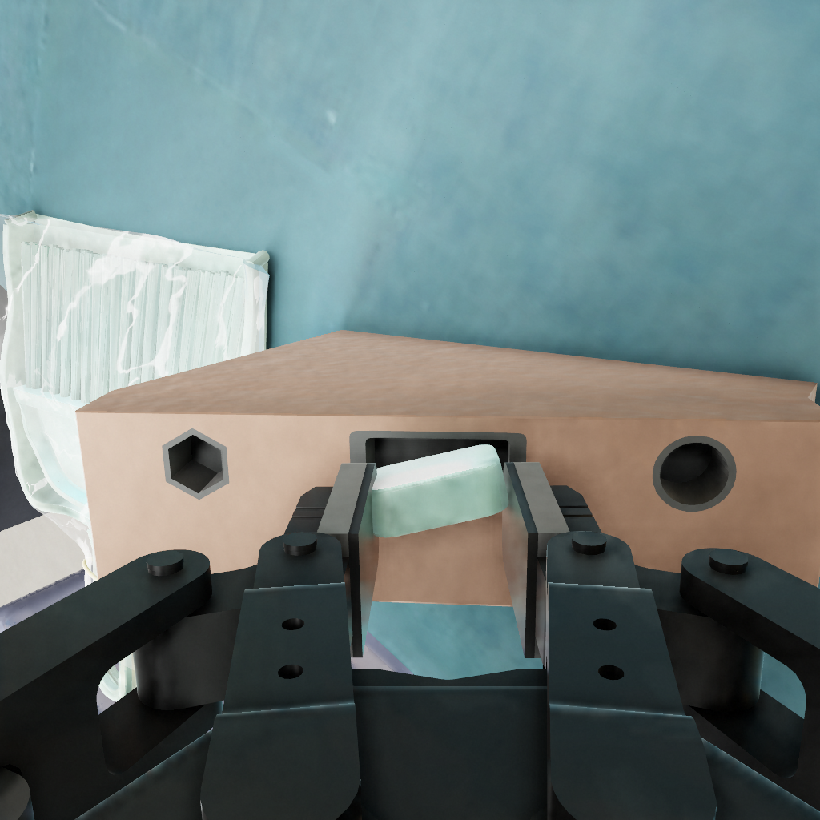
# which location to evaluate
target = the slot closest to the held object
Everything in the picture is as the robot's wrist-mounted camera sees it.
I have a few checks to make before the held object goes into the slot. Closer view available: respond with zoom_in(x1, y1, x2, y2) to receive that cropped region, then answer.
zoom_in(300, 340, 550, 590)
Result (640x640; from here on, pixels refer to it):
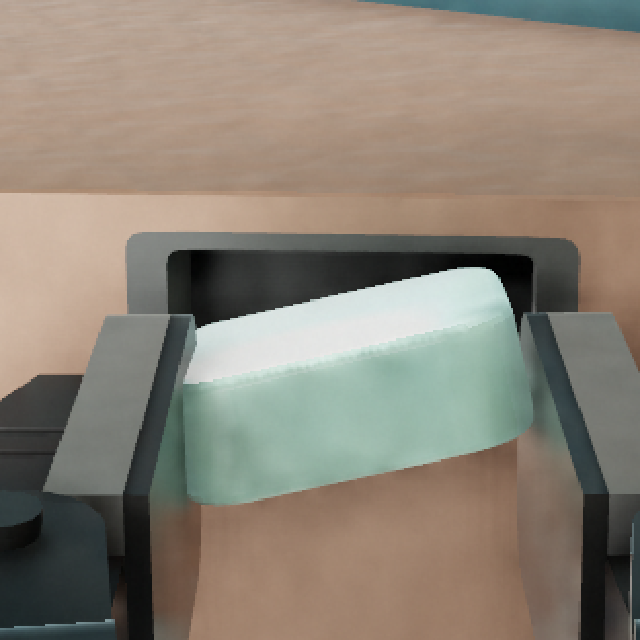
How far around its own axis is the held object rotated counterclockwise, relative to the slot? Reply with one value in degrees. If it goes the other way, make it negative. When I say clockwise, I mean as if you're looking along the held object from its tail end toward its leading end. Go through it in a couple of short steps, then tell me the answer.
Across its leading end, its midline runs from [194, 386] to [499, 318]
Matched to the slot, that would run from [190, 351] to [503, 352]
So it's rolled about 13° counterclockwise
Answer: 13
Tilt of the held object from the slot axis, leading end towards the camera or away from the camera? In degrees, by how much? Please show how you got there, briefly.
If it were straight, the held object would be seen about 21° from end-on
It's seen about 11° from end-on
Its tail end leans 21 - 11 = 10° towards the camera, so its leading end points away from the camera
Answer: 10° away
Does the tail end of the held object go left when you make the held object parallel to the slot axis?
Yes
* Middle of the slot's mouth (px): [350, 330]
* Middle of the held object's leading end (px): [346, 352]
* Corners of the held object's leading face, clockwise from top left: [181, 330], [486, 261], [512, 374], [208, 441]
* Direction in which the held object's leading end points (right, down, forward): [0.03, -0.11, 0.99]
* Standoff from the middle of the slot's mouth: 3.8 mm
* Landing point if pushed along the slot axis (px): [349, 336]
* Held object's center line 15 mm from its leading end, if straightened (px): [332, 422]
